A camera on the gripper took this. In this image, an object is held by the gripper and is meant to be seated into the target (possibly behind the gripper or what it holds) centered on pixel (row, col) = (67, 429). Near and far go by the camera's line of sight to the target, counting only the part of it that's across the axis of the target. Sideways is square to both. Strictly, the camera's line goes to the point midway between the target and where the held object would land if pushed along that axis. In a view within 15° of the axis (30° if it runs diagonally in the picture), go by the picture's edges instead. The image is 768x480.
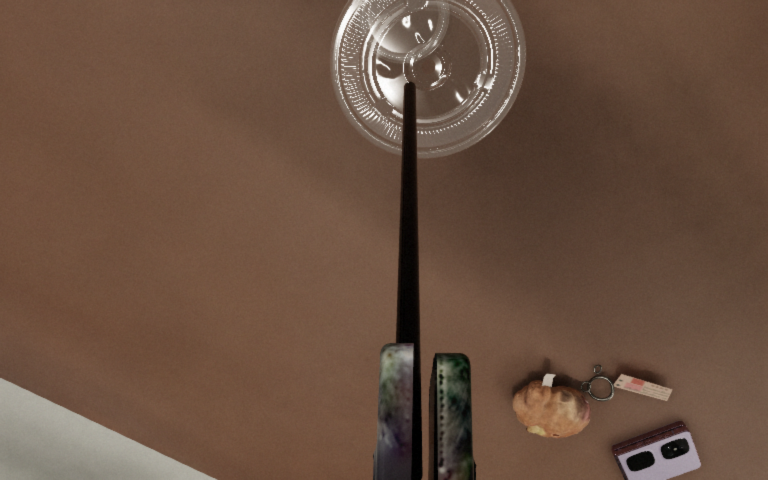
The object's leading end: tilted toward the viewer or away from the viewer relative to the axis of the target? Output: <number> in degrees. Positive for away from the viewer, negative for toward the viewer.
-1
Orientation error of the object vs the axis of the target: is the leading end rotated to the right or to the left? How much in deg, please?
Right, 7 degrees
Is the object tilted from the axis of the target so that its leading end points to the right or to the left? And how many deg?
Right, 7 degrees
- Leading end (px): (409, 87)
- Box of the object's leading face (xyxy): [403, 81, 415, 93]
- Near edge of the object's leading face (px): (407, 81)
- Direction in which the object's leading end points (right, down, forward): [0.04, -0.57, 0.82]
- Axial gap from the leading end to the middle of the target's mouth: 26.3 mm
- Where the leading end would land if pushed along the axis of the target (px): (404, 72)
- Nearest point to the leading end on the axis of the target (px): (436, 82)
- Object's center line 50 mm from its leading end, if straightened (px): (422, 123)
